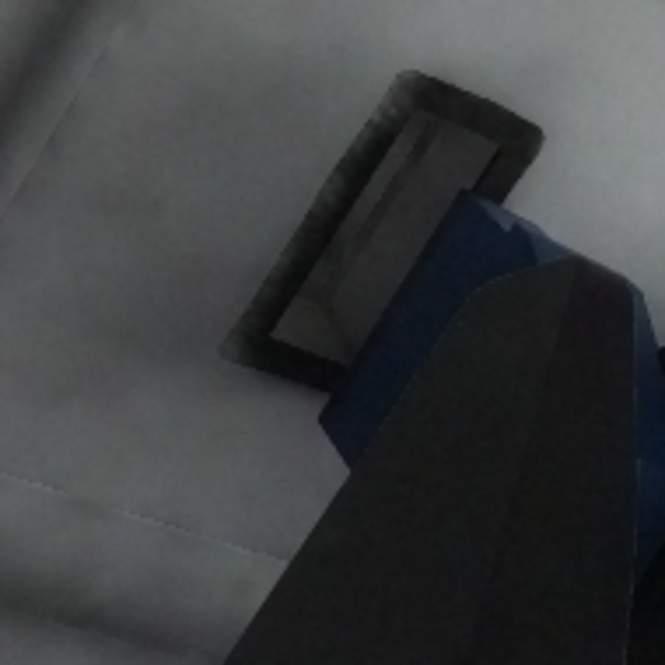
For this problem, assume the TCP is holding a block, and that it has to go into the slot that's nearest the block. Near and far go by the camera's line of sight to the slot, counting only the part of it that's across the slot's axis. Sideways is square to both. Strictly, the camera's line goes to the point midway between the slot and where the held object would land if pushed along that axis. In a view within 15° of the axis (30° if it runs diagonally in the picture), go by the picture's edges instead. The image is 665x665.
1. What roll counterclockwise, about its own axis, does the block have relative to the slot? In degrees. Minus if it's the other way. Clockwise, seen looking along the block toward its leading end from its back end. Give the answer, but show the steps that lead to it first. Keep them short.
Across its leading end, its midline runs from [355, 436] to [499, 205]
Matched to the slot, that would run from [361, 439] to [493, 202]
So it's rolled about 3° clockwise
Answer: -3
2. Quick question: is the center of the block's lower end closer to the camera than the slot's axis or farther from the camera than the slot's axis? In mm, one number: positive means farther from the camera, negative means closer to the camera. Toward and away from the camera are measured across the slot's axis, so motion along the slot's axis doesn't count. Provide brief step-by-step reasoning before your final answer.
Leading end at [427, 321], slot at [386, 243]
Gap along the axis ≈ 4.1 mm
Pushed straight in, it lands at [409, 288]
Its miss has a component of 50.3 px farther from the camera
Scale that way ≈ 11.92 px/mm
Offset = 50.3 / 11.92 = 4.2 mm
Answer: 4.2
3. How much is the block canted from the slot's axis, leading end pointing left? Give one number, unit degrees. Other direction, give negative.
6
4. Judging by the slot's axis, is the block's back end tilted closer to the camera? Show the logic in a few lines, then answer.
If it were straight, the block would be seen about 38° from end-on
It's seen about 35° from end-on
Its back end leans 38 - 35 = 3° closer to the camera, so its leading end points farther from the camera
Answer: Yes
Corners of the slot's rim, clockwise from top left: [416, 105], [507, 146], [357, 375], [265, 341]
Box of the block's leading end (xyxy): [315, 186, 536, 452]
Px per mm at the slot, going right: 14.9
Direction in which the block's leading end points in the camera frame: [-0.39, -0.27, 0.88]
